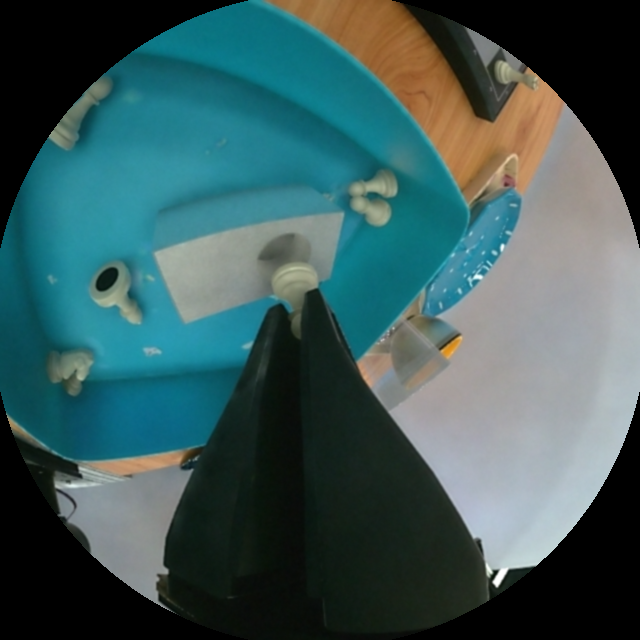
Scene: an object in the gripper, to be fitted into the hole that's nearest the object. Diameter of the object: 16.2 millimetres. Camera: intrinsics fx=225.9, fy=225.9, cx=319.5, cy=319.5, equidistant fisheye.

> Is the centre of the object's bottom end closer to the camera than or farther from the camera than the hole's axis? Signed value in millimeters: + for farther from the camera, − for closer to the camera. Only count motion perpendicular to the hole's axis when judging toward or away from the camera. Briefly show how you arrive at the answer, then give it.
Leading end at (294, 278), hole at (285, 258)
Gap along the axis ≈ 5.6 mm
Pushed straight in, it lands at (287, 268)
Its miss has a component of 10.0 px farther from the camera
Scale that way ≈ 1.95 px/mm
Offset = 10.0 / 1.95 = 5.1 mm
Final answer: 5.1
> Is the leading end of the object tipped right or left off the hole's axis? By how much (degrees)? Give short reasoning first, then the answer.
Leading end at (294, 278)
10 mm back along its center line: (298, 300)
If it were straight, that would be at (306, 296)
The difference has a component of 8.6 px left
At about 3.01 px/mm, that's 8.6 / 3.01 = 2.9 mm
Its rear end leans asin(2.9 / 10) = 17° that way, so its leading end points right
Final answer: Right, 17°
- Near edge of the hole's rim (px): (271, 239)
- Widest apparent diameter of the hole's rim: 60 px
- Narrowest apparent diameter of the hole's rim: 43 px
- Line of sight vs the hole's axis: 43°
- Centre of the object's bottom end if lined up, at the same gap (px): (291, 267)
